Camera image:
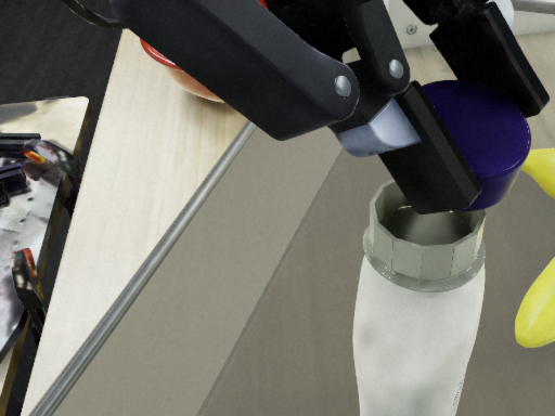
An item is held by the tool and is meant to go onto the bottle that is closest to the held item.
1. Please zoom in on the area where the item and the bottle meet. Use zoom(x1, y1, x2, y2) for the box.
zoom(280, 40, 550, 310)
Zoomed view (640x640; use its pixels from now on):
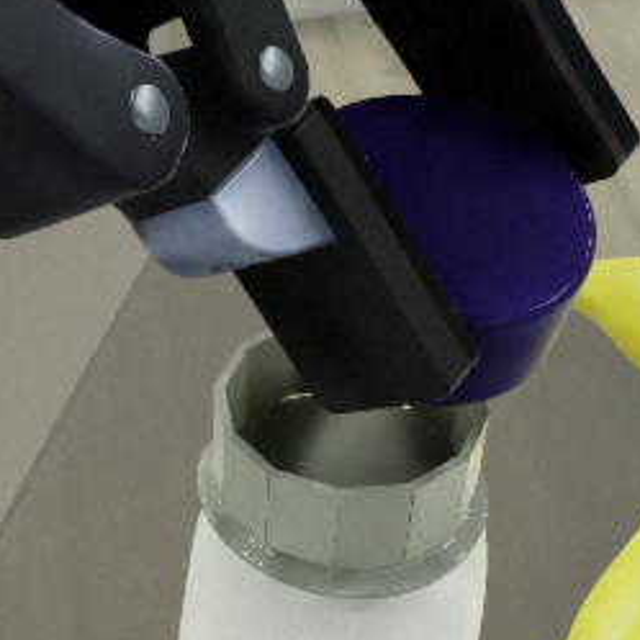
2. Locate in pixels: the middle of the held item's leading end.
x=403, y=286
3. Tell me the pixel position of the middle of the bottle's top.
x=350, y=398
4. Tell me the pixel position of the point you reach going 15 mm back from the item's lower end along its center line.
x=435, y=213
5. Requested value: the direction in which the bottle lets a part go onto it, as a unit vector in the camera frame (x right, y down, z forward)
[0.09, 0.73, 0.68]
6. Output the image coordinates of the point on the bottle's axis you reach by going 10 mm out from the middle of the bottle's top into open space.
x=355, y=343
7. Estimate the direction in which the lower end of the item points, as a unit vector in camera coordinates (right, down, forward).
[-0.07, 0.57, 0.82]
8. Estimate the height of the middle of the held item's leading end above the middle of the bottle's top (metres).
0.009 m
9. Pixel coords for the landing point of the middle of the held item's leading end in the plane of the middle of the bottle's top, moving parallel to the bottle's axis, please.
x=397, y=334
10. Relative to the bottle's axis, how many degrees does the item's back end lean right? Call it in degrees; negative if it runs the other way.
11
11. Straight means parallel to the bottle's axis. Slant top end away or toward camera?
away
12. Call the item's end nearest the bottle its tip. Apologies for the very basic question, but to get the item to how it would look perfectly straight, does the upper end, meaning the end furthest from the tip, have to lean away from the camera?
Yes
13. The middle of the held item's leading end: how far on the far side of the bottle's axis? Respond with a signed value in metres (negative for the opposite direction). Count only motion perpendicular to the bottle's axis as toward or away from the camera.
0.014
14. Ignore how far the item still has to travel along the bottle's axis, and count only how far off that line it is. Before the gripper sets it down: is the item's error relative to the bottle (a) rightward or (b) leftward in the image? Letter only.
a
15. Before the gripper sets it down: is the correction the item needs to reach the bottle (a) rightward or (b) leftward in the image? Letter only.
b
